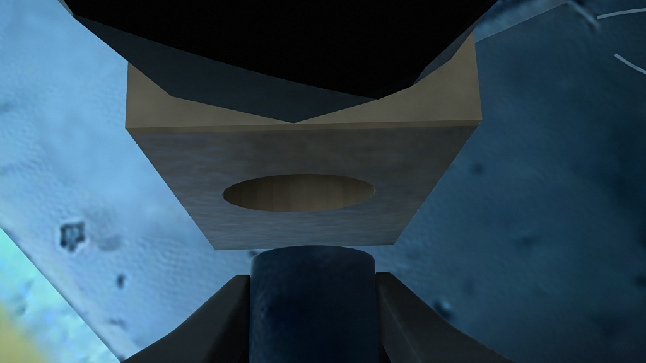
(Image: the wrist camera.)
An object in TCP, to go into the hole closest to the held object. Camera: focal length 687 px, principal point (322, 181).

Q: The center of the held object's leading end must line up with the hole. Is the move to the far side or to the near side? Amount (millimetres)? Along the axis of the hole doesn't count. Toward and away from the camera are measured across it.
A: Near side, 7.7 mm

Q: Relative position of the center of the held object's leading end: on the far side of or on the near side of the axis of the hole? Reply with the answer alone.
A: Far side

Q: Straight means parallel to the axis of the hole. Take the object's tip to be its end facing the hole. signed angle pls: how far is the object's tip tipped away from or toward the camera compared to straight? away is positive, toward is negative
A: +4°

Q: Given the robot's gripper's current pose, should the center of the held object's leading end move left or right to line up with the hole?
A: Left

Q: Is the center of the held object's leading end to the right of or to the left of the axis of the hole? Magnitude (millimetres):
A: Right, 2.2 mm
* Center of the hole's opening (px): (299, 195)
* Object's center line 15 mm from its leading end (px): (313, 337)
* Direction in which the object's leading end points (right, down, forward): [-0.01, -0.94, 0.33]
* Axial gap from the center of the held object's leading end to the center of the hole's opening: 11.0 mm
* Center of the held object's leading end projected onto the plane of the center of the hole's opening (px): (311, 204)
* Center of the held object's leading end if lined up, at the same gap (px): (301, 253)
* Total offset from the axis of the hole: 8.0 mm
